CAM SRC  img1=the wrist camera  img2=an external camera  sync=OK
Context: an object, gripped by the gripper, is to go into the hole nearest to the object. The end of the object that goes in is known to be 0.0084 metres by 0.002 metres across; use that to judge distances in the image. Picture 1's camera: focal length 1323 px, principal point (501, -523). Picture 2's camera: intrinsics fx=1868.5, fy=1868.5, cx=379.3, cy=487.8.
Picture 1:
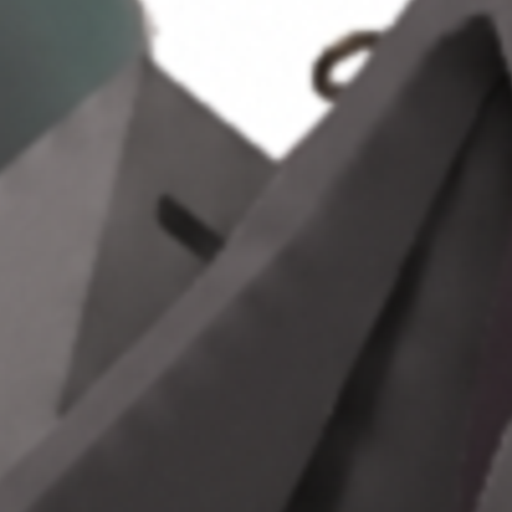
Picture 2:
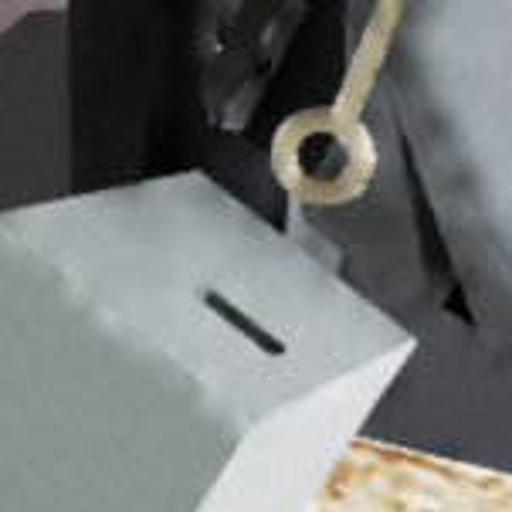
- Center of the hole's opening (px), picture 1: (199, 238)
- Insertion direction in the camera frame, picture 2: [-0.52, 0.75, 0.42]
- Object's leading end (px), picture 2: (301, 200)
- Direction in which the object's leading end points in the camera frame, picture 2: [-0.42, 0.76, 0.50]
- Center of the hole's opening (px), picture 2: (238, 320)
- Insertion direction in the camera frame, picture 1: [-0.75, 0.66, 0.12]
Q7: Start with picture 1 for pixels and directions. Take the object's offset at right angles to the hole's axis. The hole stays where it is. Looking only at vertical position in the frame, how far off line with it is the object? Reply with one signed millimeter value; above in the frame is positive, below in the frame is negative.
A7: +2.8 mm
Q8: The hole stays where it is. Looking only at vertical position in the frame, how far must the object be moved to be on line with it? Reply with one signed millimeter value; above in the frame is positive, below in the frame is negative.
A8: -2.8 mm
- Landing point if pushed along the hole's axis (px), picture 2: (220, 332)
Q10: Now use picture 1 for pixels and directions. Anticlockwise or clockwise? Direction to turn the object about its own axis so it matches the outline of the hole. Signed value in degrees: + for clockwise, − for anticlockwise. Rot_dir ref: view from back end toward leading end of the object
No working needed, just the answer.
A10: 23
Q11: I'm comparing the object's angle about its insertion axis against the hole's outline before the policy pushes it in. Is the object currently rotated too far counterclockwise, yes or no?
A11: Yes.
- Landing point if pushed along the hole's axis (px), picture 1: (202, 192)
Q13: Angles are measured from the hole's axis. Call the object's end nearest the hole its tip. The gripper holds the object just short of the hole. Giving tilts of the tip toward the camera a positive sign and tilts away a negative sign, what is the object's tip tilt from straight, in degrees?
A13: +8°
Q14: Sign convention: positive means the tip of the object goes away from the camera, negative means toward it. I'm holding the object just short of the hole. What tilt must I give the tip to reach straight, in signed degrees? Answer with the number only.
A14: 8
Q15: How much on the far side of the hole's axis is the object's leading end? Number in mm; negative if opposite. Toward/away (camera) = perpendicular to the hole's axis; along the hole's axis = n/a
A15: 3.5
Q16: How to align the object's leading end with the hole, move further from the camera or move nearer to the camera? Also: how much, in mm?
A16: Nearer, 3.5 mm
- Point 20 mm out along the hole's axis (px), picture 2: (356, 129)
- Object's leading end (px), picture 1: (317, 97)
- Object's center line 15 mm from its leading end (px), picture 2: (378, 38)
